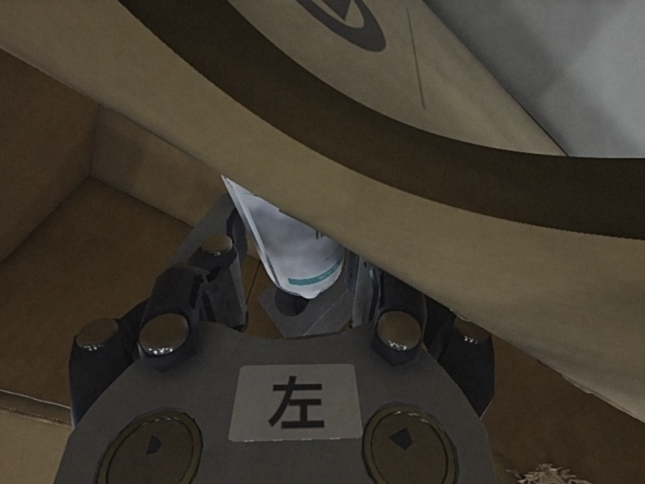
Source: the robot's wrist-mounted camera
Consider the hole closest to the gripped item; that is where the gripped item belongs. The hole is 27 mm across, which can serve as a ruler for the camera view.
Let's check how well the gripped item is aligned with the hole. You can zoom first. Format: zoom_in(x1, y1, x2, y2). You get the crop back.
zoom_in(150, 120, 420, 390)
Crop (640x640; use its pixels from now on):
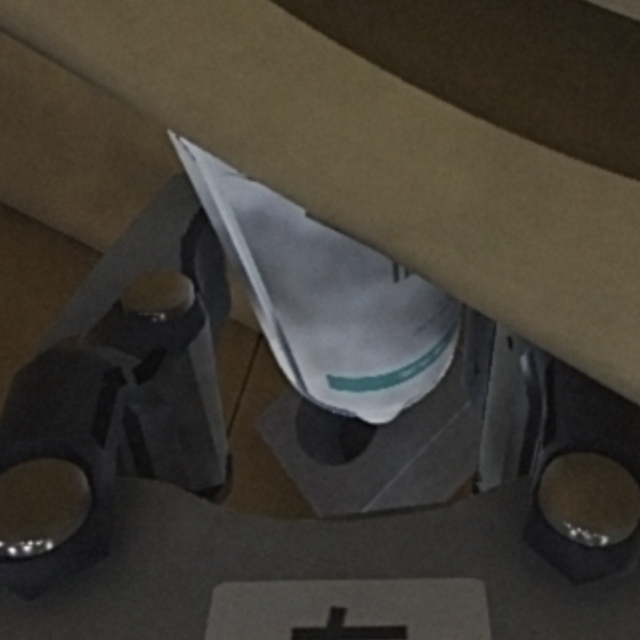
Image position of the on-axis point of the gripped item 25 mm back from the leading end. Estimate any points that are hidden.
(372, 367)
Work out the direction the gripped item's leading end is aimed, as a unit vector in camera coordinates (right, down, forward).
[0.01, 0.43, 0.90]
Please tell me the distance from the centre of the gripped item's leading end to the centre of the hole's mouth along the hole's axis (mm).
6.3
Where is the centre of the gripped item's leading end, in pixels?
(377, 398)
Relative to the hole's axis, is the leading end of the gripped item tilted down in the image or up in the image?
down
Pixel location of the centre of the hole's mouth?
(336, 418)
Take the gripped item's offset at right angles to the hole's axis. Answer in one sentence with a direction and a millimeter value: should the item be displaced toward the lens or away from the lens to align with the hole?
It should be displaced 13.0 mm away from the lens.
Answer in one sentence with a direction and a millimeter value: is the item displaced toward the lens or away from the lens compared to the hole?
It is displaced 13.0 mm toward the lens.
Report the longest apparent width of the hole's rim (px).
96
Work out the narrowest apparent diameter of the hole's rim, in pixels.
80
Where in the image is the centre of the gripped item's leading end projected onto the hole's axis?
(325, 413)
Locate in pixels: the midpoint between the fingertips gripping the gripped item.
(352, 202)
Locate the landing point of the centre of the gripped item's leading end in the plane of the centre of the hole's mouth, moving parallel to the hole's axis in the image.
(387, 403)
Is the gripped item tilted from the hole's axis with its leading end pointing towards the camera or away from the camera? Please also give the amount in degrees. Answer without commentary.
19° away
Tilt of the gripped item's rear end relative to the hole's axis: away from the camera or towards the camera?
towards
